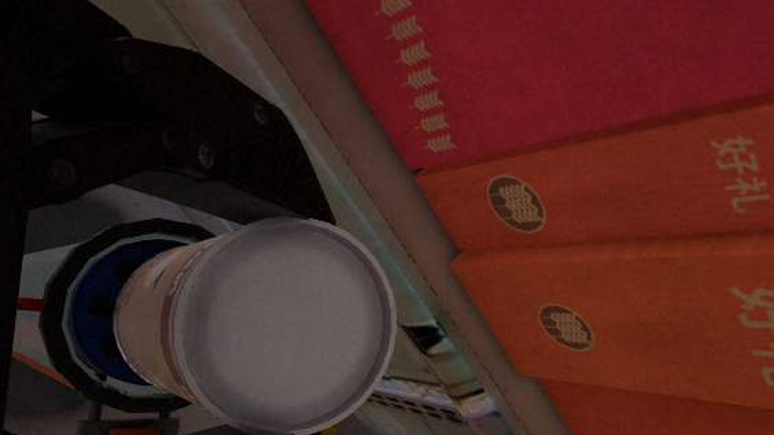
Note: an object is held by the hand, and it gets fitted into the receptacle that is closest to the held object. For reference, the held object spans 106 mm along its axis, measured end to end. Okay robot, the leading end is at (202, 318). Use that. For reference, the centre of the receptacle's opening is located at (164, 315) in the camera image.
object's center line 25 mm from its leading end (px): (218, 320)
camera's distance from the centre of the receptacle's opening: 28.7 cm
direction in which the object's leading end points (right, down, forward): [-0.66, 0.04, 0.75]
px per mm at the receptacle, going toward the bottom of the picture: 2.5
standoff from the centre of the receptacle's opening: 6.6 mm
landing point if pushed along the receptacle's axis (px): (196, 318)

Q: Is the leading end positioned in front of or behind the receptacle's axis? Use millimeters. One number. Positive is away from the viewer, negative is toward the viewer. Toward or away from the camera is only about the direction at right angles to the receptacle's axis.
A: 12.0

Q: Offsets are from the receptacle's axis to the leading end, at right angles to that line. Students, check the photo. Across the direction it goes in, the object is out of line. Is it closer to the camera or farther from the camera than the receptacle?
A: Farther

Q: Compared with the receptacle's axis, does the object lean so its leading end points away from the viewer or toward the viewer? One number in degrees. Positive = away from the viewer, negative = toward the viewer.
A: 6

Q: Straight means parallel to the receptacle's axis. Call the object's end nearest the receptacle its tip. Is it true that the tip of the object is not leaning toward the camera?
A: Yes
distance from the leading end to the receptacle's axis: 12.0 mm
